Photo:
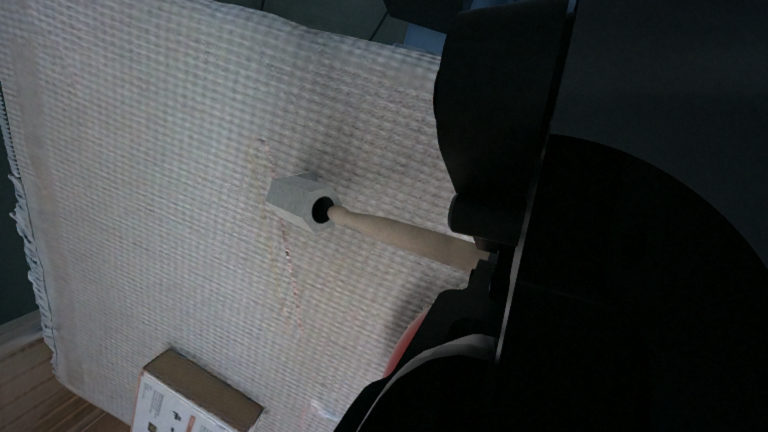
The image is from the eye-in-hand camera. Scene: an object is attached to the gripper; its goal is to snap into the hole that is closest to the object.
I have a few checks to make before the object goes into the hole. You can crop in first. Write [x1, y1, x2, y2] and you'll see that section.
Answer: [280, 170, 380, 270]
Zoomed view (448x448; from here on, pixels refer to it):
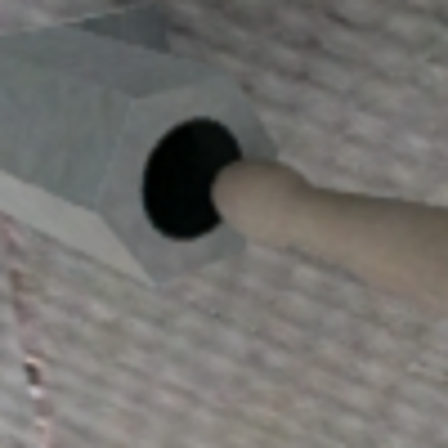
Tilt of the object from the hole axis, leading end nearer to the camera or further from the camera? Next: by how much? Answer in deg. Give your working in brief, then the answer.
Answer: If it were straight, the object would be seen about 42° from end-on
It's seen about 42° from end-on
Its tail end leans 42 - 42 = 0°
Answer: 0 degrees
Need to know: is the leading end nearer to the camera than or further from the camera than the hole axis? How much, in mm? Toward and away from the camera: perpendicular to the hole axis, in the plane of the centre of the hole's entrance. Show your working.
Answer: Leading end at (223, 185), hole at (194, 179)
Gap along the axis ≈ 0.8 mm
Pushed straight in, it lands at (220, 184)
Its miss has a component of 25.7 px further from the camera
Scale that way ≈ 4.7 px/mm
Offset = 25.7 / 4.7 = 5.5 mm
Answer: 5.5 mm further
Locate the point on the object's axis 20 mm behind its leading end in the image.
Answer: (306, 213)
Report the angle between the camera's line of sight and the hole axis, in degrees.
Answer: 40
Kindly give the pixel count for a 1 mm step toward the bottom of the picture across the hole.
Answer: 6.1
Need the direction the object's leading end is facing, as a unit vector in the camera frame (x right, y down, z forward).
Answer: [-0.78, -0.23, 0.58]
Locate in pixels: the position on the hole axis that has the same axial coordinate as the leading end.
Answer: (197, 181)
